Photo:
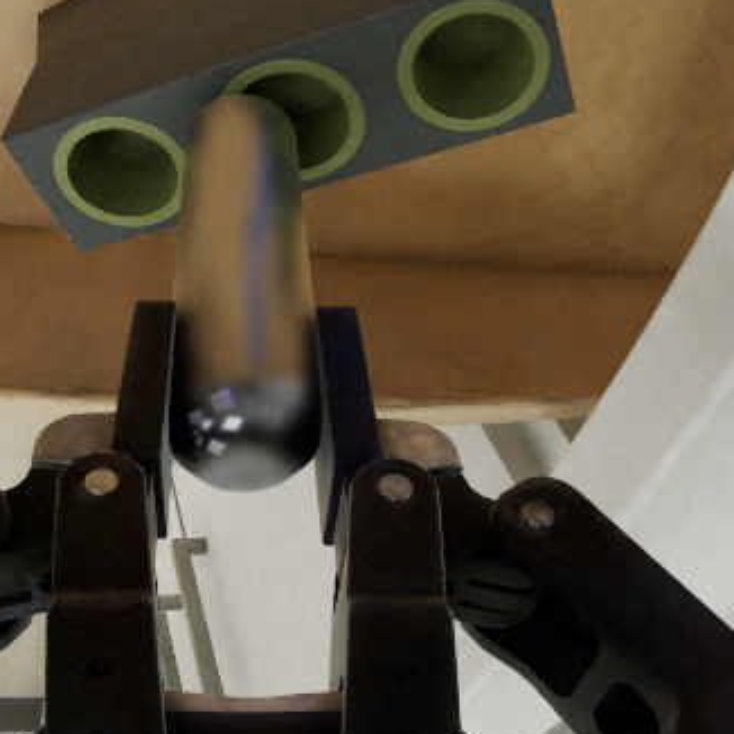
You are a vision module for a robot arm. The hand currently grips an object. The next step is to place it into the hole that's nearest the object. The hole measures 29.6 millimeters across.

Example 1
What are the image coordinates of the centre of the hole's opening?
[289, 123]

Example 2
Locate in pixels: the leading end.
[241, 138]

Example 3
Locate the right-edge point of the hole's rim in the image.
[350, 127]

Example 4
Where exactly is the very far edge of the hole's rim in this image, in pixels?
[285, 171]

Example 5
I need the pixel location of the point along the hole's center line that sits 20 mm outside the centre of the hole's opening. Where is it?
[288, 176]

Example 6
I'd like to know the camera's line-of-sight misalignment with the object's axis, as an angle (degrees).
33°

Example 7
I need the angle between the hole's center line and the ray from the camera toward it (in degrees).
36°

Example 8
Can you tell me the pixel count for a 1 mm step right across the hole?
4.1

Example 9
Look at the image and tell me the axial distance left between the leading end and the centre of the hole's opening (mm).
6.1 mm

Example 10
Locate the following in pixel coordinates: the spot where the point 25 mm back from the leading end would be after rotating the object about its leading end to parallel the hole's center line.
[234, 208]

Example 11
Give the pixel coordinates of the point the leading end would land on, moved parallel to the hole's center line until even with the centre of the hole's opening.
[242, 123]

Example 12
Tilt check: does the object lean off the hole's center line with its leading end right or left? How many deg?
Left, 4°

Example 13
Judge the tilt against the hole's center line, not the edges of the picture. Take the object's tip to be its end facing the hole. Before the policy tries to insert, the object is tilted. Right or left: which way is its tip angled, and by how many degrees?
Left, 4 degrees

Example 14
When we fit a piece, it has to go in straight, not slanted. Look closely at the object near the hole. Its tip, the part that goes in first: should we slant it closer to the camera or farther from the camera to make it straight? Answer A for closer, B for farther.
A
